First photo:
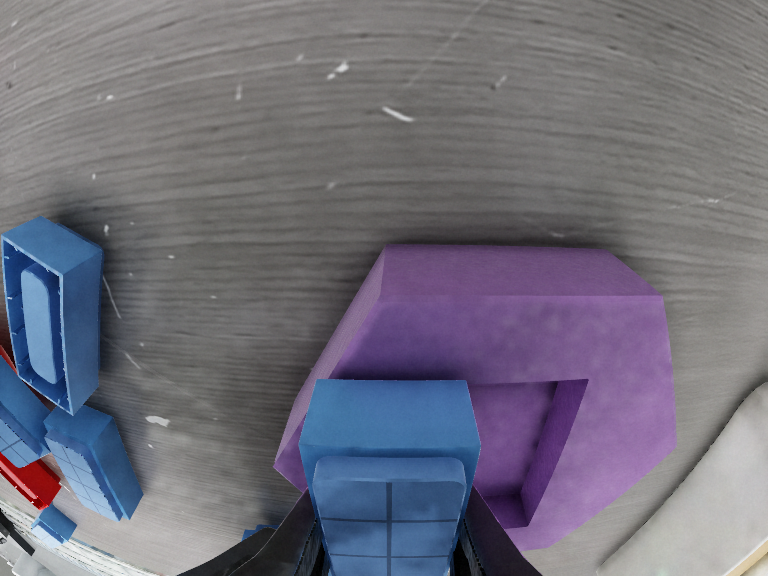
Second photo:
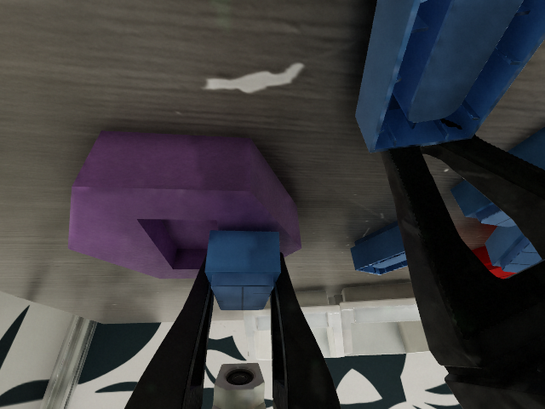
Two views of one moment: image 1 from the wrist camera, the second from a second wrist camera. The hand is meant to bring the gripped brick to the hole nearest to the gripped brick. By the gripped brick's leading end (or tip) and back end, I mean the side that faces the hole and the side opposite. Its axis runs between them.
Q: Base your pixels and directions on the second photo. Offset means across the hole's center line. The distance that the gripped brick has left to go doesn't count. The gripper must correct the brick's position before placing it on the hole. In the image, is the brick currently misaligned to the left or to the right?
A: To the right
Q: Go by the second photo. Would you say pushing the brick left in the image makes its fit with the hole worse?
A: No
